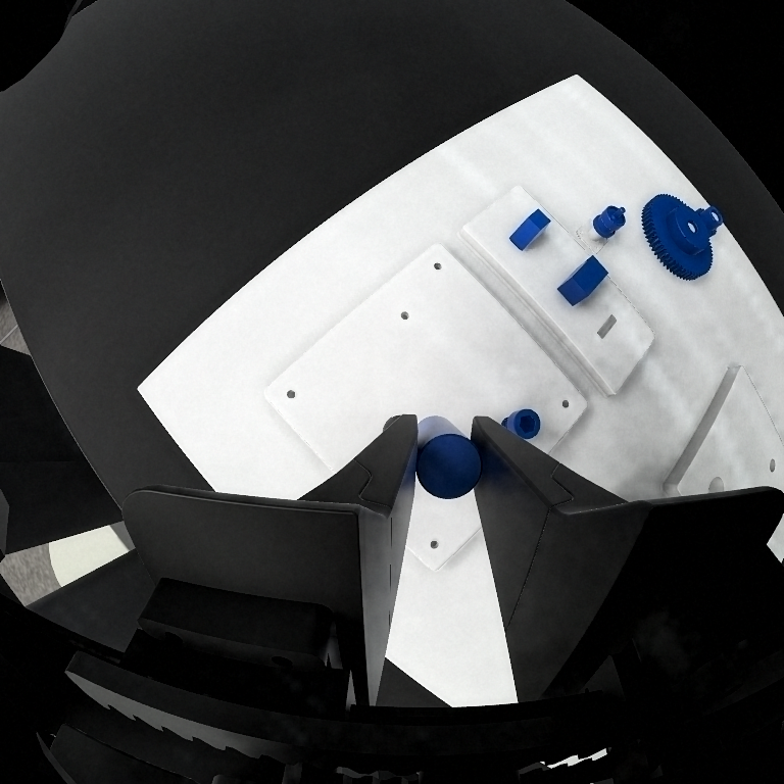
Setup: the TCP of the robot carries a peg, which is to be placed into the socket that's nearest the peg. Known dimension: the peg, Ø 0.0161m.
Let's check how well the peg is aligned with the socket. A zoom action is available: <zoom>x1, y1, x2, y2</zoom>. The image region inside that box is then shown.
<zoom>310, 350, 520, 560</zoom>
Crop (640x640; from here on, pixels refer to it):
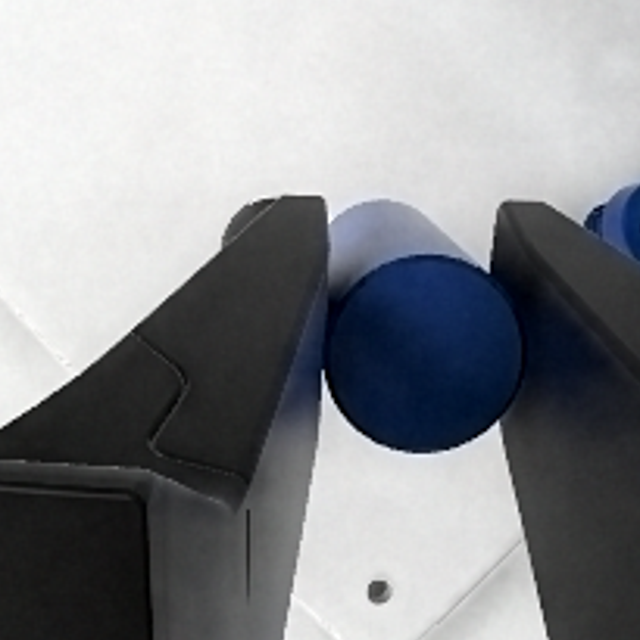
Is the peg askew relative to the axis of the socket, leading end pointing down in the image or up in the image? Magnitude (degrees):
up, 9°
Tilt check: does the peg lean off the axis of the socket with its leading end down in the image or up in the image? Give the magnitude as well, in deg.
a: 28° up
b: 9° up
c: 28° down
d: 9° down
b
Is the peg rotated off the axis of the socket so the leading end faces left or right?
right
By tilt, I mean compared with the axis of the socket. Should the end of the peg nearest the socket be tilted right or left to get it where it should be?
left
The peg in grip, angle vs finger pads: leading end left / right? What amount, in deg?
0°
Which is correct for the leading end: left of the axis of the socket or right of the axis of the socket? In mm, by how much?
right, 7.7 mm
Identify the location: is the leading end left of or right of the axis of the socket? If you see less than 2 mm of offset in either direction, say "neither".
right
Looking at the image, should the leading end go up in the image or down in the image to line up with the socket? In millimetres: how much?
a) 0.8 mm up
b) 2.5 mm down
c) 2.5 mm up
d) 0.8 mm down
c
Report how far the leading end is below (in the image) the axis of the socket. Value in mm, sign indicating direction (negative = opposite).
2.5
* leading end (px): (380, 267)
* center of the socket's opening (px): (282, 254)
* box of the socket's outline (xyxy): [221, 193, 342, 314]
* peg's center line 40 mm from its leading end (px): (414, 334)
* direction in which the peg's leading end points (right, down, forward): [0.03, -0.03, 1.00]
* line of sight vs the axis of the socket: 7°
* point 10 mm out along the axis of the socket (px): (291, 251)
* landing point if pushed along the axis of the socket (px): (336, 271)
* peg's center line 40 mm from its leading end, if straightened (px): (475, 257)
